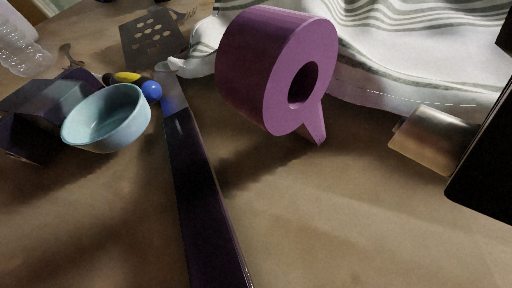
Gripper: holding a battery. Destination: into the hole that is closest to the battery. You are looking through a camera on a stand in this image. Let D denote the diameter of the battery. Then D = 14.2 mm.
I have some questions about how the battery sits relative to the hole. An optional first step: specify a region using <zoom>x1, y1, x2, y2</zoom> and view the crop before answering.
<zoom>230, 0, 480, 250</zoom>
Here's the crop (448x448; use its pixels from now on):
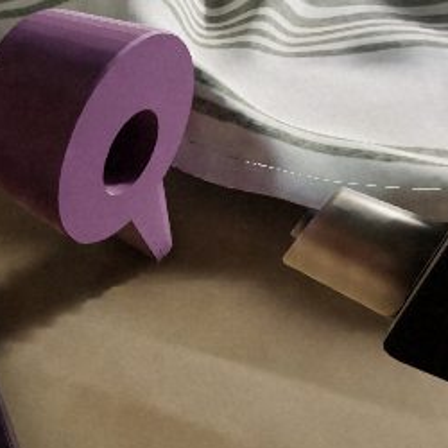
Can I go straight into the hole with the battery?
Yes. It's lined up and straight, so slide it straight in.
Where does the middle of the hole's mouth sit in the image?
[131, 154]
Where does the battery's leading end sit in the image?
[300, 220]
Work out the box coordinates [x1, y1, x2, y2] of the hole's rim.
[102, 109, 158, 194]
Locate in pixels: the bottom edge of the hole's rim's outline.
[112, 194]
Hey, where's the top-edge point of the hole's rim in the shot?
[153, 111]
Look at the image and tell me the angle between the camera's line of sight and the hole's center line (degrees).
62.0
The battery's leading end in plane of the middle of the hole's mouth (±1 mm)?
No
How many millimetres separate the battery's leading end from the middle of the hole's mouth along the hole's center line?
35 mm
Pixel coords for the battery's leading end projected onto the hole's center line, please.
[295, 228]
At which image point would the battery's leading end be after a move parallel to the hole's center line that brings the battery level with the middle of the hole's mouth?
[131, 147]
